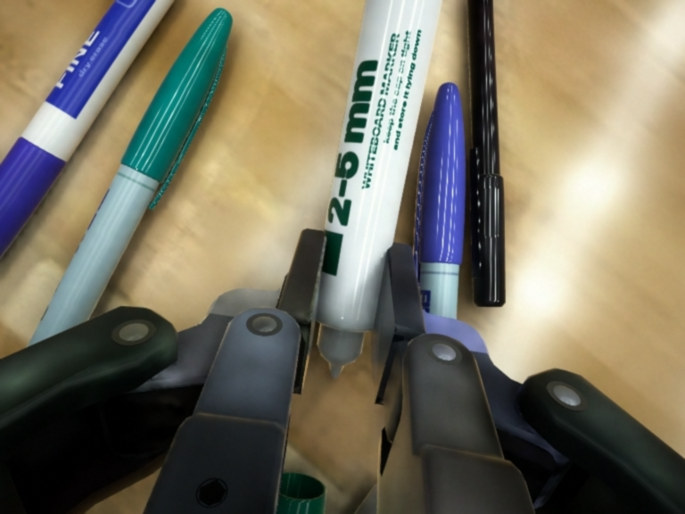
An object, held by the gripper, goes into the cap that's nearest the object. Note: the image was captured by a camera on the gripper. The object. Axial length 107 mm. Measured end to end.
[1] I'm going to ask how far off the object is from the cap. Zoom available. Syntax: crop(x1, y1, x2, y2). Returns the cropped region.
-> crop(100, 104, 510, 514)
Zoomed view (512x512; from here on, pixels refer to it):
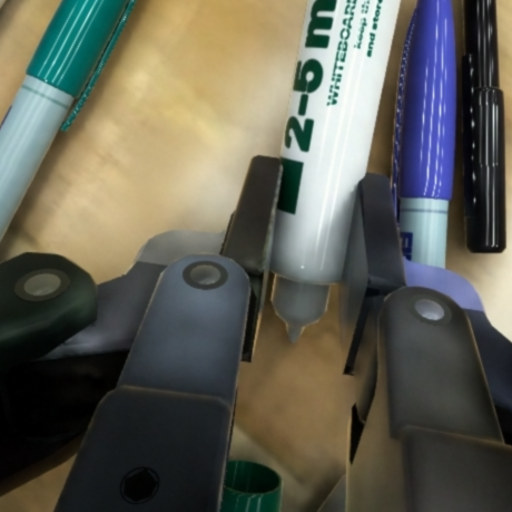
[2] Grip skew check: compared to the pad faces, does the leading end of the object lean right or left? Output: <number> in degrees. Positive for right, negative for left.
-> -1
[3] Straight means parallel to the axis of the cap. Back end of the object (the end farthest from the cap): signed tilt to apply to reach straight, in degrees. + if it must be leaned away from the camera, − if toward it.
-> 12°
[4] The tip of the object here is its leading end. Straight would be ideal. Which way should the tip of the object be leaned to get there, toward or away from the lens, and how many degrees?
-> Toward the lens, 12°
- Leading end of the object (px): (292, 341)
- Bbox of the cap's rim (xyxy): [213, 460, 279, 494]
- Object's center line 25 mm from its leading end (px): (313, 227)
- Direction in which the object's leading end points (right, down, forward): [-0.18, 0.98, 0.13]
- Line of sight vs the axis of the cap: 66 degrees
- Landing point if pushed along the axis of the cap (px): (267, 482)
